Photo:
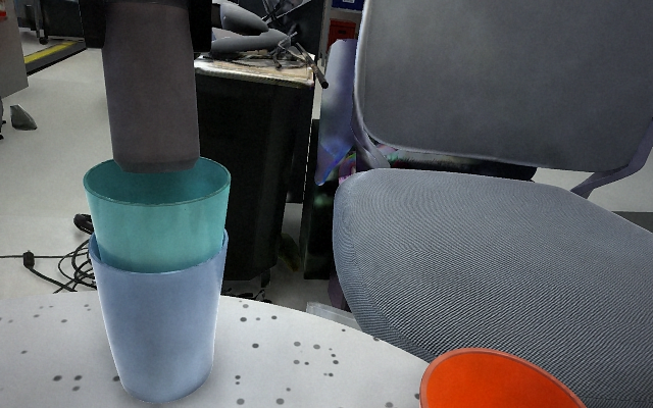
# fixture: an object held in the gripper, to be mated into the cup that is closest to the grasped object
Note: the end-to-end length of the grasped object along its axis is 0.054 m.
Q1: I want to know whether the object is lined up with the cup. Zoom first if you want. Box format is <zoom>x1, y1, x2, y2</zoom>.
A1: <zoom>10, 30, 280, 300</zoom>
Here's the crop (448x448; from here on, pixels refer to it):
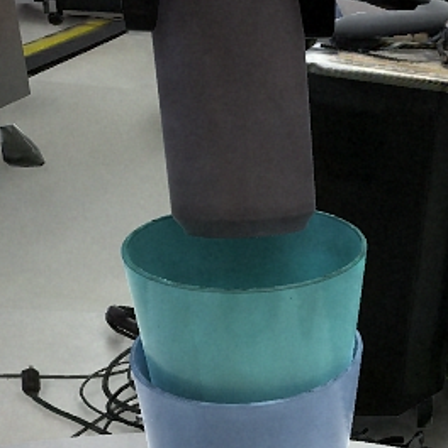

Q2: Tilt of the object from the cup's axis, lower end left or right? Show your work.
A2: Lower end at (247, 229)
30 mm back along its center line: (234, 79)
If it were straight, that would be at (240, 83)
The difference has a component of 6.3 px left
At about 5.53 px/mm, that's 6.3 / 5.53 = 1.1 mm
Its rear end leans asin(1.1 / 30) = 2° that way, so its lower end points right
So: Right

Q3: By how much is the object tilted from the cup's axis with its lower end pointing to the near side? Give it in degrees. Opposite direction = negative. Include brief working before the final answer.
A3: If it were straight, the object would be seen about 68° from end-on
It's seen about 82° from end-on
Its rear end leans 82 - 68 = 14° to the far side, so its lower end points to the near side
So: +14

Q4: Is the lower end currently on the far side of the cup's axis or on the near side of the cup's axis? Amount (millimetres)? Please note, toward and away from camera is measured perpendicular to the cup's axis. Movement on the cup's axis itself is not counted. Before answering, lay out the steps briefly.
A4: Lower end at (247, 229), cup at (250, 242)
Gap along the axis ≈ 3.2 mm
Pushed straight in, it lands at (248, 243)
Its miss has a component of 0.8 px to the near side
Scale that way ≈ 1.9 px/mm
Offset = 0.8 / 1.9 = 0.4 mm
So: Near side, 0.4 mm

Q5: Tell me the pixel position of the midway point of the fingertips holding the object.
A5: (228, 24)

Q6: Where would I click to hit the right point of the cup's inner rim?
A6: (360, 240)

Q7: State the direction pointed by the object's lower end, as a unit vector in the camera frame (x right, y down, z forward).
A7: [0.00, 0.97, 0.23]

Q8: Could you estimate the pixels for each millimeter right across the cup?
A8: 5.1

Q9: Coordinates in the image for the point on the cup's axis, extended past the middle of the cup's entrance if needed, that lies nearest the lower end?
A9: (249, 228)
